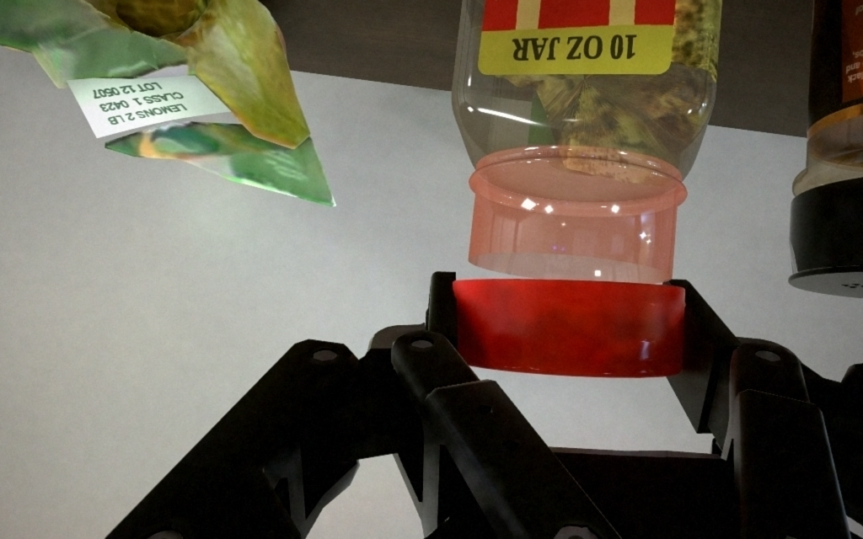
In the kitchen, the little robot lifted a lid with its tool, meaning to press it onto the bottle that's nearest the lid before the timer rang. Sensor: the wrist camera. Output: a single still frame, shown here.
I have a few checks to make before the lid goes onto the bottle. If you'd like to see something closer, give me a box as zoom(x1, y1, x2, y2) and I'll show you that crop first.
zoom(360, 60, 810, 510)
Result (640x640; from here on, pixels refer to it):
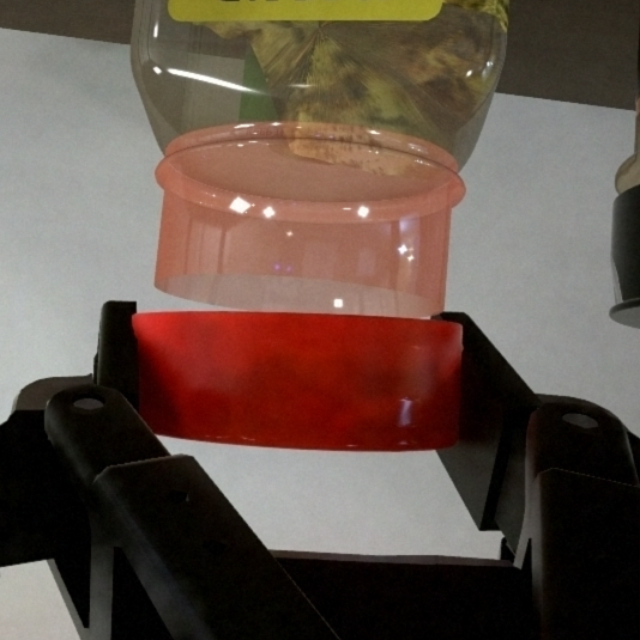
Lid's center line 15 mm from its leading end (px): x=288, y=407
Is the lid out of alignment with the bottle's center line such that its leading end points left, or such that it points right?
Left
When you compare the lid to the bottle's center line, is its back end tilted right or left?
Right
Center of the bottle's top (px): x=303, y=193
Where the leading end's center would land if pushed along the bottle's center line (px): x=302, y=197
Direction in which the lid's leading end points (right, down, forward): [0.04, -1.00, 0.06]
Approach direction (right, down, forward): [0.11, -0.99, 0.12]
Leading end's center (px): x=291, y=320
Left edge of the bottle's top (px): x=153, y=183
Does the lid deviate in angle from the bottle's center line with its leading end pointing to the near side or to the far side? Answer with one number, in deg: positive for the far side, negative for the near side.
-4
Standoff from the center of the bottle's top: 21.9 mm
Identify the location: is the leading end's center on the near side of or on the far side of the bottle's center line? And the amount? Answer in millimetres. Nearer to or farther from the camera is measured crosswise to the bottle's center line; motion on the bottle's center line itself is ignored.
2.8 mm to the far side
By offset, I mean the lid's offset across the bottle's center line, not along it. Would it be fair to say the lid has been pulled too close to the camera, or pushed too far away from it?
pushed
